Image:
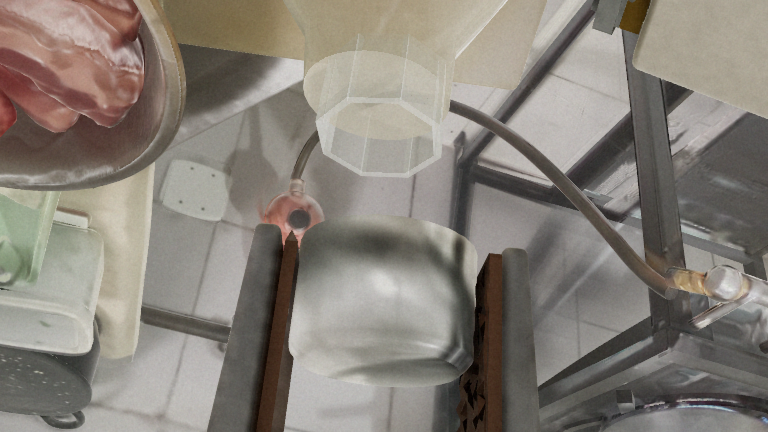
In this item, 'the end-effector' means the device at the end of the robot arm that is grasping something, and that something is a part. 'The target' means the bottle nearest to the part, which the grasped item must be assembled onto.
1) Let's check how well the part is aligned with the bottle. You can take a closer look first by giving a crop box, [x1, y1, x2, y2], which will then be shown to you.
[150, 20, 540, 410]
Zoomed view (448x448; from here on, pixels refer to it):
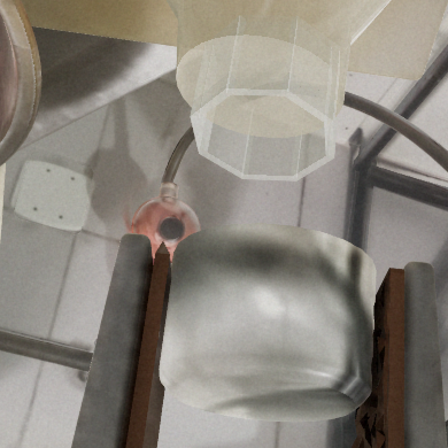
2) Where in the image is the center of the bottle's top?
[263, 138]
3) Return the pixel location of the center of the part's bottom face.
[274, 266]
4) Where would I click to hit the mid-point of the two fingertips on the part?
[271, 292]
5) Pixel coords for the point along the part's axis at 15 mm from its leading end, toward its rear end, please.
[265, 364]
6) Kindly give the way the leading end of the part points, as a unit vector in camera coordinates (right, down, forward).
[0.09, -0.90, 0.42]
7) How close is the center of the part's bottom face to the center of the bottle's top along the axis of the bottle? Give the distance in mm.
24 mm
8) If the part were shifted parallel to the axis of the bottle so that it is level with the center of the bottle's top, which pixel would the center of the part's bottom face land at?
[288, 140]
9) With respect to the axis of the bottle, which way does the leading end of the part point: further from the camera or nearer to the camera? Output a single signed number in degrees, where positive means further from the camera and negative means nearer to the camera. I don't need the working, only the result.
-9
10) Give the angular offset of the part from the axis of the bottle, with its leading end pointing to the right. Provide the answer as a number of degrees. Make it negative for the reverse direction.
-1
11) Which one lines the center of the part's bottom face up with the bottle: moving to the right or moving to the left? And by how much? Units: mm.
4 mm left
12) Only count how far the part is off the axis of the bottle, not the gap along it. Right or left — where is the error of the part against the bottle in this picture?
Right
